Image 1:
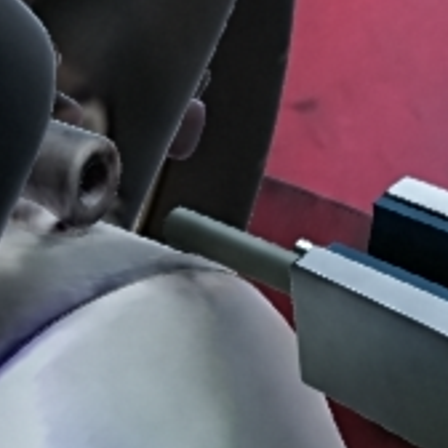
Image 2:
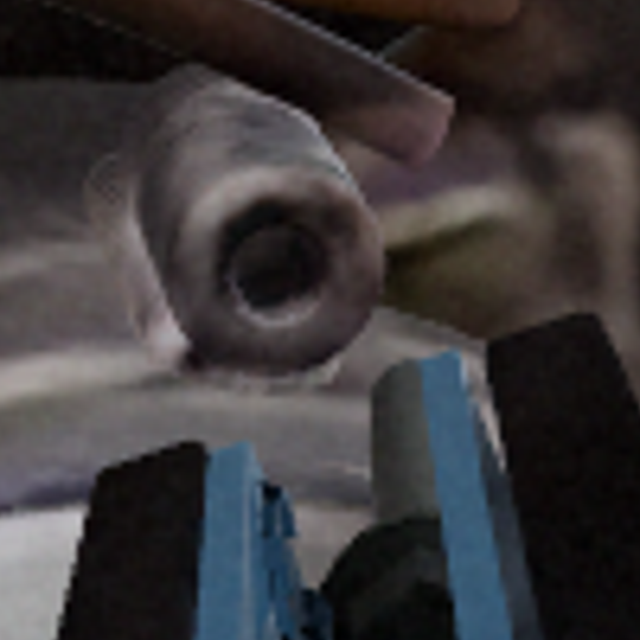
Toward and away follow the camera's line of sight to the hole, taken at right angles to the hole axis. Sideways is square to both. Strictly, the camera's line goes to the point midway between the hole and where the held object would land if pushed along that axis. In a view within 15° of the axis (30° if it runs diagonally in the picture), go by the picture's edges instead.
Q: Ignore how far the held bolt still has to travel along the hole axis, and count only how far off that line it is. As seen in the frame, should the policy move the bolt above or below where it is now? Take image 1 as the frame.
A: Above
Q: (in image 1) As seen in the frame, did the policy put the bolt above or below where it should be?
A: Below
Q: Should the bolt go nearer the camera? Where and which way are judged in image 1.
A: Yes
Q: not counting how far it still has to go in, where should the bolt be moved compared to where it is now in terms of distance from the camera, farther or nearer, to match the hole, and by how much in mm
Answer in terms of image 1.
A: nearer, 8.4 mm
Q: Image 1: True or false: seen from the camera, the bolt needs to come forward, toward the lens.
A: True
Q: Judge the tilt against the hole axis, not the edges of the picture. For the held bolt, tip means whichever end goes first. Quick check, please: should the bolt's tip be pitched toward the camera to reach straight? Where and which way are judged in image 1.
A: Yes
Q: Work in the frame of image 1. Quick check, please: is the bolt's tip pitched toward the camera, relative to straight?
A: No
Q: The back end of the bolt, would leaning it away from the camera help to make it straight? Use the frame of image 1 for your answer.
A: Yes
